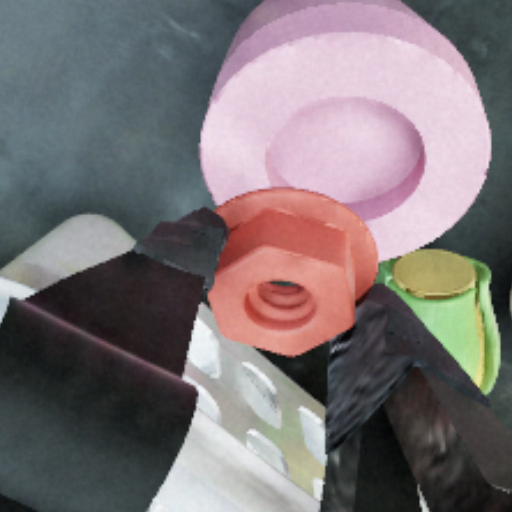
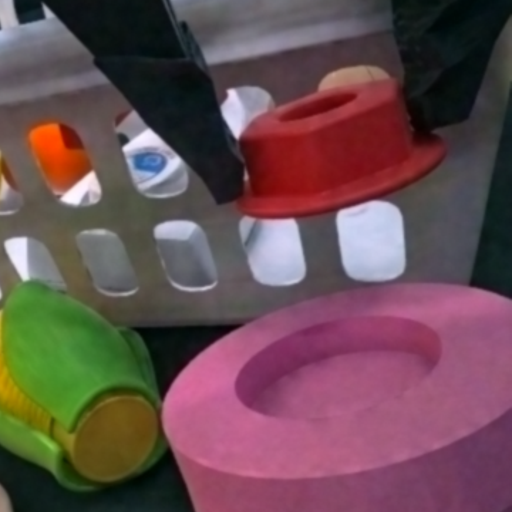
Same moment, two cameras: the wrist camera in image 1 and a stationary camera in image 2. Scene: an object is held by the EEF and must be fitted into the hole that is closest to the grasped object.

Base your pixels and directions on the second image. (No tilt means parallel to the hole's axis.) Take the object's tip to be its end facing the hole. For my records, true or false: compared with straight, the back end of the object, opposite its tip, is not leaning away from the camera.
True
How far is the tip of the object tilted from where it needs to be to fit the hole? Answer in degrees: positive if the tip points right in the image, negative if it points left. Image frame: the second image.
-2°
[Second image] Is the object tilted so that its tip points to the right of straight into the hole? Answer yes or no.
no
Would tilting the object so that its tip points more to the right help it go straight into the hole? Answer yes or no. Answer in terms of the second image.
yes
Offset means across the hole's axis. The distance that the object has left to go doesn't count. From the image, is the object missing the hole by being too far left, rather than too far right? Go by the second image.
No
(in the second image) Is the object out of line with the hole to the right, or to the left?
right
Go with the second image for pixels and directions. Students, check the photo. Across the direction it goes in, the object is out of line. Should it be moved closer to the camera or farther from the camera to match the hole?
Closer
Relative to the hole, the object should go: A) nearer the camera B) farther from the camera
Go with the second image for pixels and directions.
A
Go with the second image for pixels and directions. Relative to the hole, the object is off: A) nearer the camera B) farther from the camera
B
